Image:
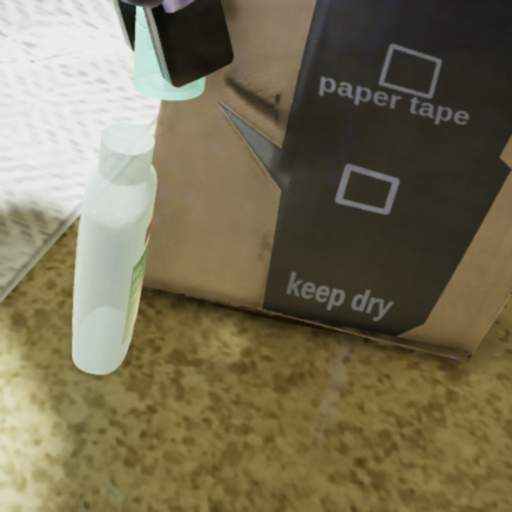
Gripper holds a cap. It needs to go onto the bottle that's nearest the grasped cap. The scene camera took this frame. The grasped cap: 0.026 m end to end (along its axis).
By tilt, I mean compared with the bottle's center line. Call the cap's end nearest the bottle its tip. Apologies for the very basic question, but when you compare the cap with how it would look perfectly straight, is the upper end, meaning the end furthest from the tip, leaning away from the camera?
Yes
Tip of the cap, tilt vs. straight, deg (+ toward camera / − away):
11°
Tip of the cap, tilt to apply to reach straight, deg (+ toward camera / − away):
-11°
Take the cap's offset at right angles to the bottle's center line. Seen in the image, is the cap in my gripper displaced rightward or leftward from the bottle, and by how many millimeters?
Rightward, 11 mm
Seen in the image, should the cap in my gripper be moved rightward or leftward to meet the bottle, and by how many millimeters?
Leftward, 11 mm
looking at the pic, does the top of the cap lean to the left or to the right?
left
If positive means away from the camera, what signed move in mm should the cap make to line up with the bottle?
-2 mm
